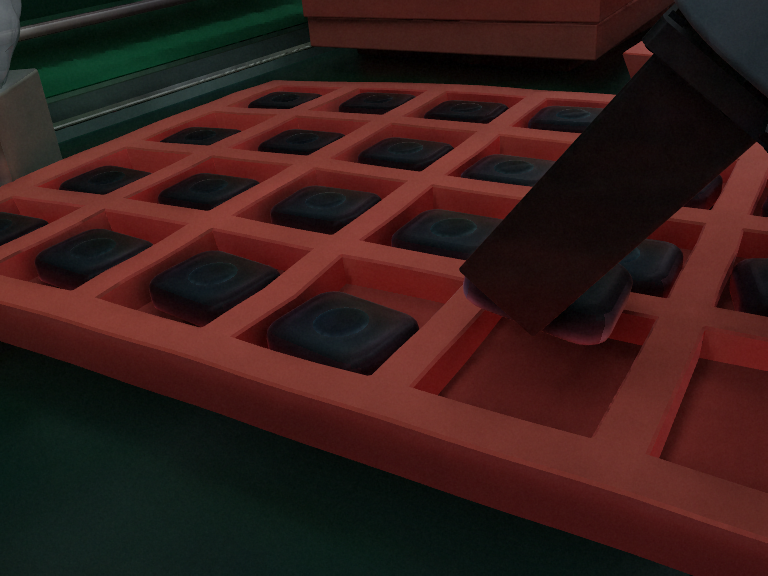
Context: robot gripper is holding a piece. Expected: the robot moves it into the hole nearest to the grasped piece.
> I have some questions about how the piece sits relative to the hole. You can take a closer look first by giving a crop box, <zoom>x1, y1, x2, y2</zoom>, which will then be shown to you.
<zoom>370, 150, 750, 530</zoom>
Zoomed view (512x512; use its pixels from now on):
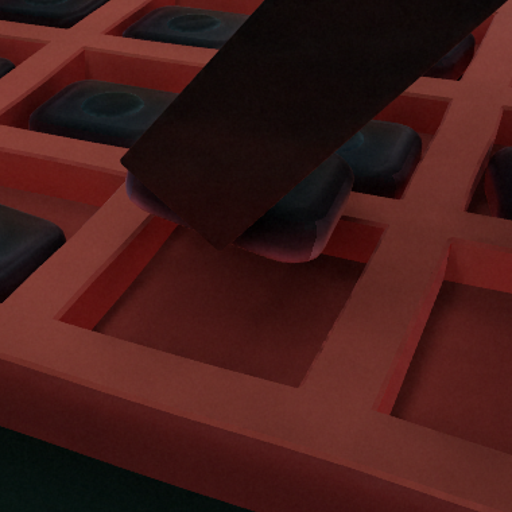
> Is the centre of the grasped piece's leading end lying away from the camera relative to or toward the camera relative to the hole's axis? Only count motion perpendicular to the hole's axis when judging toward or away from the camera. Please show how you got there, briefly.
Leading end at (234, 198), hole at (230, 270)
Gap along the axis ≈ 10.1 mm
Pushed straight in, it lands at (234, 234)
Its miss has a component of 35.8 px away from the camera
Scale that way ≈ 2.25 px/mm
Offset = 35.8 / 2.25 = 15.9 mm
Answer: Away
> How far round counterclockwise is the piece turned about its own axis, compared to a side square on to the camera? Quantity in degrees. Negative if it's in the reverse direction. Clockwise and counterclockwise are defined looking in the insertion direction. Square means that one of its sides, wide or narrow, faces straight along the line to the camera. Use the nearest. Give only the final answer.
-11
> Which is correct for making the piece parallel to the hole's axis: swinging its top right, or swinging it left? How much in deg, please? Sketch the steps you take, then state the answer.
Leading end at (234, 198)
10 mm back along its center line: (243, 164)
If it were straight, that would be at (235, 162)
The difference has a component of 8.2 px right
At about 4.33 px/mm, that's 8.2 / 4.33 = 1.9 mm
Its top leans asin(1.9 / 10) = 11° that way, so its leading end points left
Answer: Left, 11°
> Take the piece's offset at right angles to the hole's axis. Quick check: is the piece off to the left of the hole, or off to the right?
It's off to the right.
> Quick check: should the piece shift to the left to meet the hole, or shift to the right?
It should shift to the left.
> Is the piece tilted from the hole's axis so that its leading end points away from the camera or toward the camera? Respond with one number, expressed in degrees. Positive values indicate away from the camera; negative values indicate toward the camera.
+4
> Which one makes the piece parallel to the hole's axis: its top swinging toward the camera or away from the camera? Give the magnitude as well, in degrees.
Away, 4°
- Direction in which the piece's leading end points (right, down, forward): [-0.09, 0.82, 0.56]
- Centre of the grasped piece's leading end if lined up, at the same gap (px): (231, 233)
